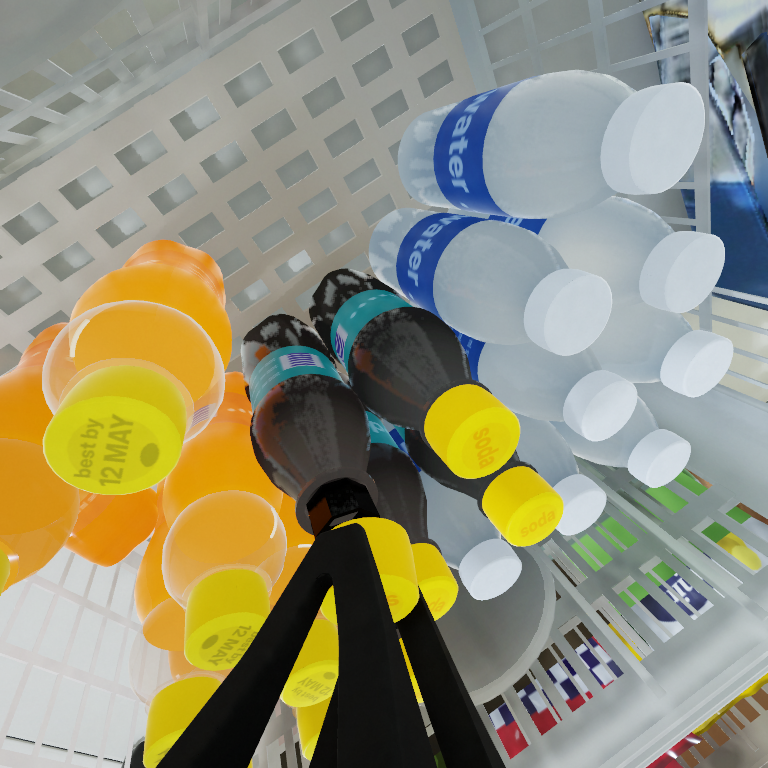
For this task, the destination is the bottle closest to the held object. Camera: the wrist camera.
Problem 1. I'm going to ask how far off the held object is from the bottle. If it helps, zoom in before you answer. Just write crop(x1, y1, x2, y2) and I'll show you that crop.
crop(290, 450, 470, 630)
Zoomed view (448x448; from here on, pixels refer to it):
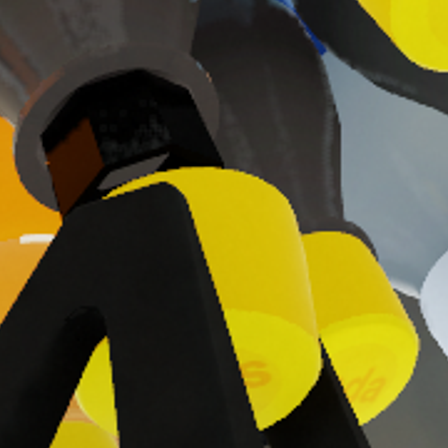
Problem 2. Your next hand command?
Tilt the held object's back end 14 deg right and 5 deg toward the camera, pivoting on its leading end. Move the held object 3.3 mm left. Then slide it straight on.
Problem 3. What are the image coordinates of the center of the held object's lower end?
(186, 237)
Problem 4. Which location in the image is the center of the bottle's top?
(148, 213)
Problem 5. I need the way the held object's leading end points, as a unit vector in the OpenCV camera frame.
[-0.12, -0.57, 0.82]
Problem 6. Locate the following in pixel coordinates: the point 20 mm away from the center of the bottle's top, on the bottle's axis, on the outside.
(196, 344)
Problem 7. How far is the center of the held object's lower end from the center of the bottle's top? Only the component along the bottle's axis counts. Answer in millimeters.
6.3 mm
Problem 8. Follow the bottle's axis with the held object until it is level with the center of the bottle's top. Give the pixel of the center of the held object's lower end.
(172, 201)
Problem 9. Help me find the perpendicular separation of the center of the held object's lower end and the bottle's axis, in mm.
3.4
